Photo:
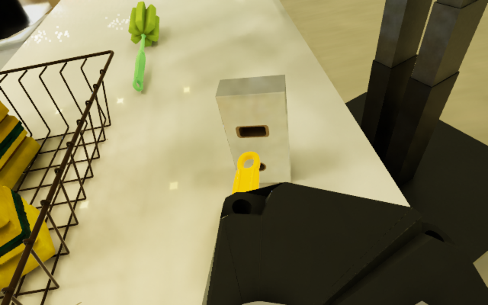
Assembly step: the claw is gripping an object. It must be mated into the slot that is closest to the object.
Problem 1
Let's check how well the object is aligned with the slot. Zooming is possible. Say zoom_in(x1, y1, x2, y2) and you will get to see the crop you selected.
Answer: zoom_in(210, 110, 310, 210)
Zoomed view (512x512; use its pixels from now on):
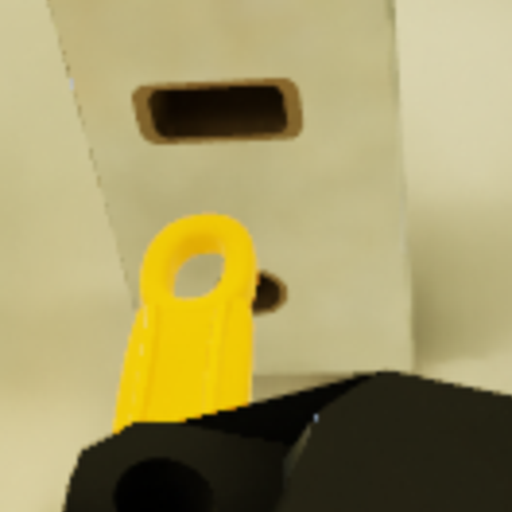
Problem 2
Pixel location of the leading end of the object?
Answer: [205, 224]
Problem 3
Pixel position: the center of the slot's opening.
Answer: [217, 112]
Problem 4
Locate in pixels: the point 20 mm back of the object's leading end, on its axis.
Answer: [194, 313]
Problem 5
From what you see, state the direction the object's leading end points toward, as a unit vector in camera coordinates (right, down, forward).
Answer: [0.10, -0.66, 0.75]
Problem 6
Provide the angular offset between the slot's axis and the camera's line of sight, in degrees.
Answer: 44.0 deg
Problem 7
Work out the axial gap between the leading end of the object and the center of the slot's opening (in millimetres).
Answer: 21.1 mm
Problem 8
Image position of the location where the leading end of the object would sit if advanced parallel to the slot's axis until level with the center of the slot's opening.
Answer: [216, 131]
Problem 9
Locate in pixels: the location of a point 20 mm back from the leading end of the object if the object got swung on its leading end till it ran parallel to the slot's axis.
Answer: [193, 323]
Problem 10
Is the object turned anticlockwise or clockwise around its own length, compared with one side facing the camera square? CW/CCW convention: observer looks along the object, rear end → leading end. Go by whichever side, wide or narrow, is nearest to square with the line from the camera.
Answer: Anticlockwise
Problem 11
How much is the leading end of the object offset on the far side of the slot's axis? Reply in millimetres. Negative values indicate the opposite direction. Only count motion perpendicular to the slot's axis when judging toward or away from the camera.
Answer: 4.5
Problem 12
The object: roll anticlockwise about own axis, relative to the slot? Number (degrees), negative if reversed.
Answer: 3.6
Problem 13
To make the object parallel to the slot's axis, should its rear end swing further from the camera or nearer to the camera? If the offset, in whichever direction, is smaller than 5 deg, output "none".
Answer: Further
